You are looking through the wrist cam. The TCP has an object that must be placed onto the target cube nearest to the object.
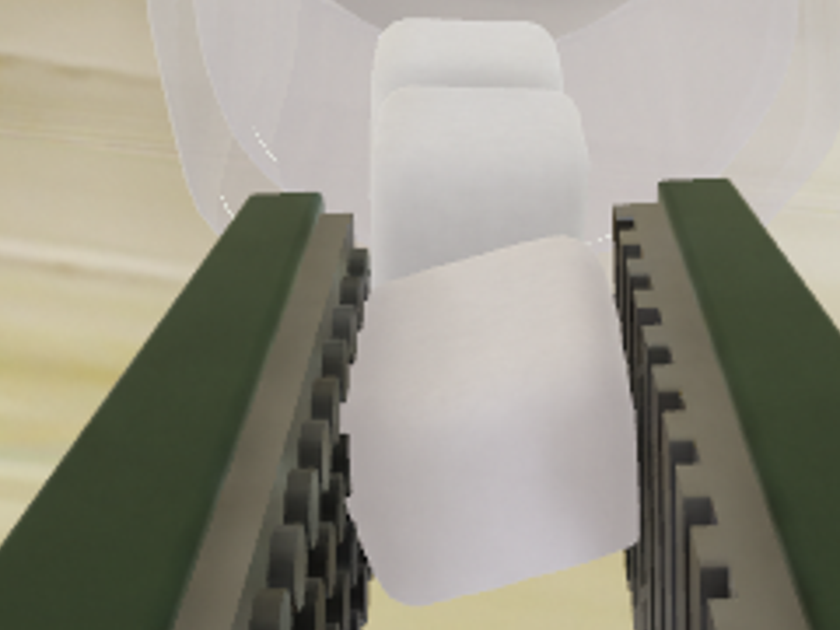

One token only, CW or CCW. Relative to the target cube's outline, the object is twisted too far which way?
CCW

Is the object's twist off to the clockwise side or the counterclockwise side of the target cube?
counterclockwise

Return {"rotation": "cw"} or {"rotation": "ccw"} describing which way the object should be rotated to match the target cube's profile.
{"rotation": "cw"}

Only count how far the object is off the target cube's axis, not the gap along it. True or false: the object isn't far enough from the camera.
True

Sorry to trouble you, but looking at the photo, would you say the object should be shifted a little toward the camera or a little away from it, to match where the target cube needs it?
away

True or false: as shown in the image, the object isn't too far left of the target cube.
True

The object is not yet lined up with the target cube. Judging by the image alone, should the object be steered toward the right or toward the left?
Toward the left

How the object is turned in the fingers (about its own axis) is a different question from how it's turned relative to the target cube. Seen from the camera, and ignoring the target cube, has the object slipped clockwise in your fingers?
No

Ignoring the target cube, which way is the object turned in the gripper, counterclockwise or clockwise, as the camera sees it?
It's turned counterclockwise in the gripper.

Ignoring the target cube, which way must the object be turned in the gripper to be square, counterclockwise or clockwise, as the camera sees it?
It must be turned clockwise in the gripper.
